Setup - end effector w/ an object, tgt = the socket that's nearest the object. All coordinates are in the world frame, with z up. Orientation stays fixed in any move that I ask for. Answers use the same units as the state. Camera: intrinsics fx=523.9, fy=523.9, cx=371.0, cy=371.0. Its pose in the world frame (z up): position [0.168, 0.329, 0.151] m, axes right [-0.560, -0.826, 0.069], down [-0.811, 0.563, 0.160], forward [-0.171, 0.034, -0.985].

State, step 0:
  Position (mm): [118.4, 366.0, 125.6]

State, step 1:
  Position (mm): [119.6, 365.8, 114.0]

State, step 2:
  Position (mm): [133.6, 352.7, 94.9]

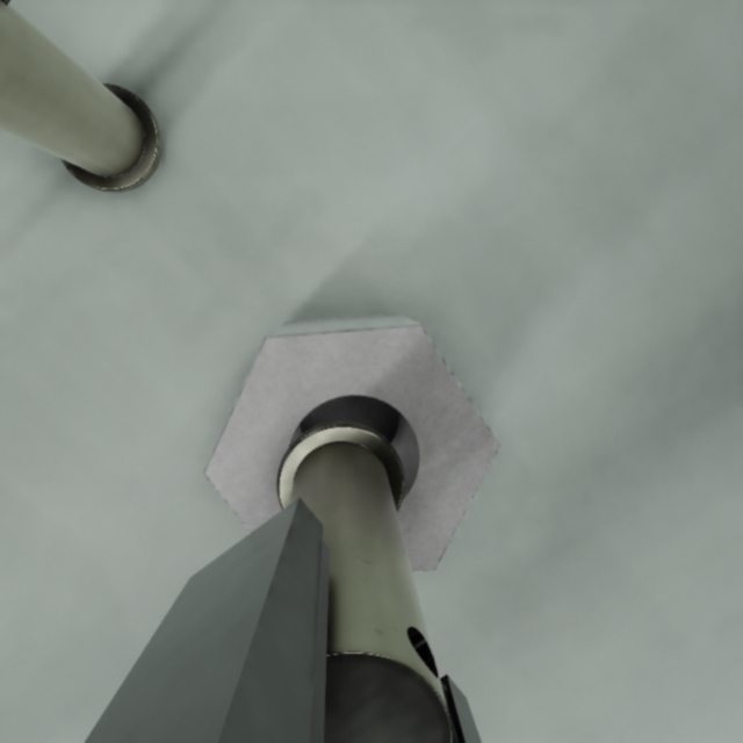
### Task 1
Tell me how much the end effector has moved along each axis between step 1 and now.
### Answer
[14.0, -13.1, -19.1]
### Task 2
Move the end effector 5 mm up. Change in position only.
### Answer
[0.0, 0.0, 5.0]
